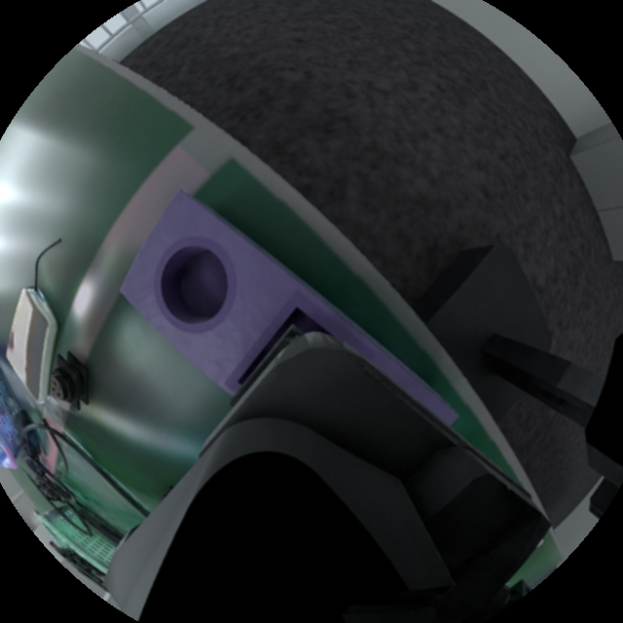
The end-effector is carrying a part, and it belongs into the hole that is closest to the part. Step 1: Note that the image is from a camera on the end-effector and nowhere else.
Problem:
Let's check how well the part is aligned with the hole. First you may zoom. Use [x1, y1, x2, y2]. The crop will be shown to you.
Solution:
[190, 240, 420, 470]
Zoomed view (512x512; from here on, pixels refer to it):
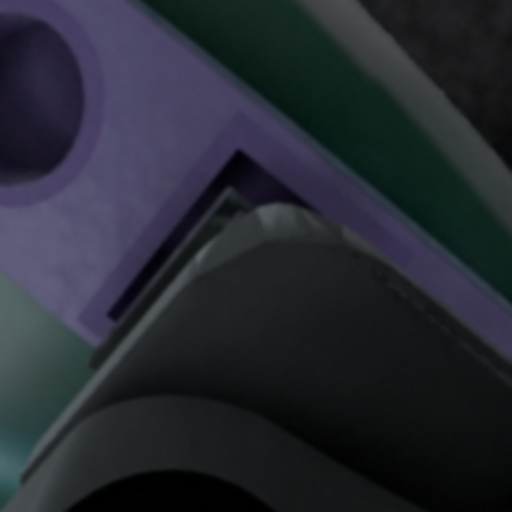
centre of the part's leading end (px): [226, 324]
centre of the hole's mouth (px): [239, 292]
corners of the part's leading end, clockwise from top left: [228, 185], [363, 286], [225, 432], [87, 357]
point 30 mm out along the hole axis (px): [227, 351]
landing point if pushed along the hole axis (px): [229, 311]
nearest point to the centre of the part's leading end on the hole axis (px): [236, 305]
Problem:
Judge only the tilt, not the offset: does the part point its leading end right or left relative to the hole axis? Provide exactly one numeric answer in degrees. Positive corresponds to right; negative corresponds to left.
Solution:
-13.8
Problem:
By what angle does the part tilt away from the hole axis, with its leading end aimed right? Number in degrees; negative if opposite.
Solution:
-13.8
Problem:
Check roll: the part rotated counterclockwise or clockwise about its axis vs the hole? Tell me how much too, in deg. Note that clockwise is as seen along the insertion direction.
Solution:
clockwise, 1.1°
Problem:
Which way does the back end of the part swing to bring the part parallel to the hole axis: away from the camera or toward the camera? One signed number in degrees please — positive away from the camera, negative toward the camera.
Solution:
-3.5
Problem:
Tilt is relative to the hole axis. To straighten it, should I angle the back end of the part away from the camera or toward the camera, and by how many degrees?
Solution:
Toward the camera, 3.5 degrees
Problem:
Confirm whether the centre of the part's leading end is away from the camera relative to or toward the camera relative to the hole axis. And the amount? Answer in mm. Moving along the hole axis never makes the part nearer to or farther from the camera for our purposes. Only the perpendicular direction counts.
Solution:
away, 5.3 mm
